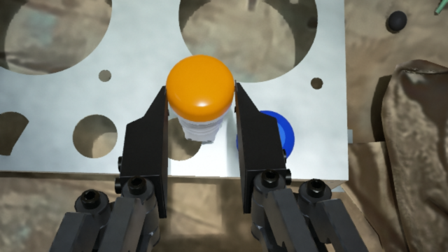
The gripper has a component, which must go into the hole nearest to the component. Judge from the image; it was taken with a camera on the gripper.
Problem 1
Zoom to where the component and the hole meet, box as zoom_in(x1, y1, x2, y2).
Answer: zoom_in(90, 50, 260, 220)
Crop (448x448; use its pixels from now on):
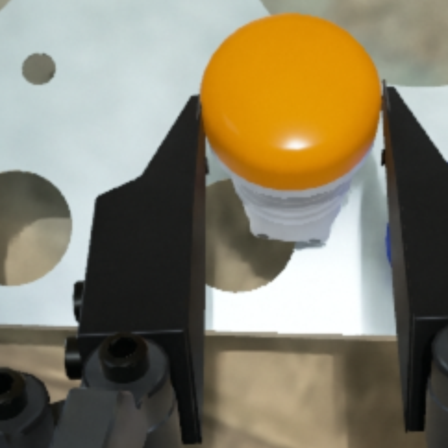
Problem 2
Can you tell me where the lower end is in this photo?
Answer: [292, 215]
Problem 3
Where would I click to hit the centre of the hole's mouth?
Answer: [237, 234]
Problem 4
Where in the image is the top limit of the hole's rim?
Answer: [238, 177]
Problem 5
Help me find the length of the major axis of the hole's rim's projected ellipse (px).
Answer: 118 px
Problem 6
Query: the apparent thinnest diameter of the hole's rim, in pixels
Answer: 115 px
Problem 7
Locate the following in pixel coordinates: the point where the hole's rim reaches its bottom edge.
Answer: [236, 293]
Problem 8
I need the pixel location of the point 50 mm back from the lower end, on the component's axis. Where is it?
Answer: [290, 81]
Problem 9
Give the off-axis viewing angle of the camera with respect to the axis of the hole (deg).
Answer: 10°
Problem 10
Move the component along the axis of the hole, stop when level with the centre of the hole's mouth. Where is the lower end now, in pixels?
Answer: [292, 218]
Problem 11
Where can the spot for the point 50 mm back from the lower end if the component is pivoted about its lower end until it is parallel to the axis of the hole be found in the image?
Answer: [291, 149]
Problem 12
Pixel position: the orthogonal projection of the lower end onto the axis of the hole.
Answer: [236, 231]
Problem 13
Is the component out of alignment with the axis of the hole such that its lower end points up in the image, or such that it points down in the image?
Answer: down
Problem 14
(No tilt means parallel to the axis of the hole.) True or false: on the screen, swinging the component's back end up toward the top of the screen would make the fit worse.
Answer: True
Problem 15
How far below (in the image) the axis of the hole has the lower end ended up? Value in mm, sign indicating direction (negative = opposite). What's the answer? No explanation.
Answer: -3
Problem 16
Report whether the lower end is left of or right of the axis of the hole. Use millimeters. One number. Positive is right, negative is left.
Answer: 10
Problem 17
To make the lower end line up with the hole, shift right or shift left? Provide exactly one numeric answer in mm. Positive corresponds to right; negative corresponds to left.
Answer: -10
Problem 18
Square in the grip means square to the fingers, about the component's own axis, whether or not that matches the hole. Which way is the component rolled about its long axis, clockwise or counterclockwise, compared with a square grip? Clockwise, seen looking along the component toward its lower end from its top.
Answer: clockwise
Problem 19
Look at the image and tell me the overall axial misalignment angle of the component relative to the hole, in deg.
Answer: 12°
